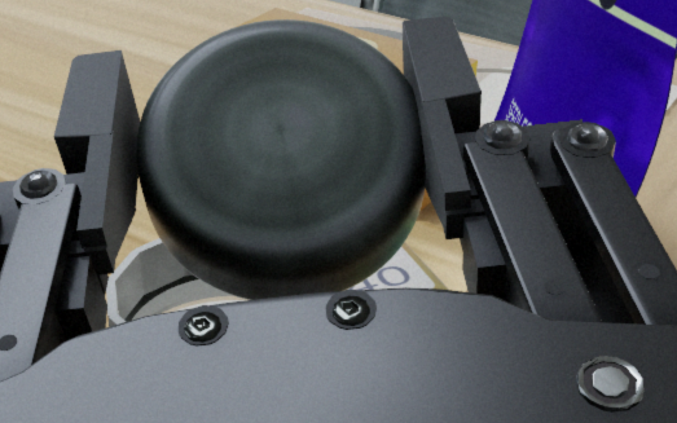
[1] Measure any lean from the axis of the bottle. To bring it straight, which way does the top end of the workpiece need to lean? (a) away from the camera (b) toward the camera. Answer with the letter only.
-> a
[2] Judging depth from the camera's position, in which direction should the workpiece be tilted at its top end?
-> Away from the camera's position
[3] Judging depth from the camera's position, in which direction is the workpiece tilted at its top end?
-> Toward the camera's position
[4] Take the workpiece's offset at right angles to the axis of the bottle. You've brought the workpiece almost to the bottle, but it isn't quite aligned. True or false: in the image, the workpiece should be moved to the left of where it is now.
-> True
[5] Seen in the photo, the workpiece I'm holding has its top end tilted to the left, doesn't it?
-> Yes
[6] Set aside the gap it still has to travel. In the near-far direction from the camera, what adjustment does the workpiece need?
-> Move it nearer the camera.
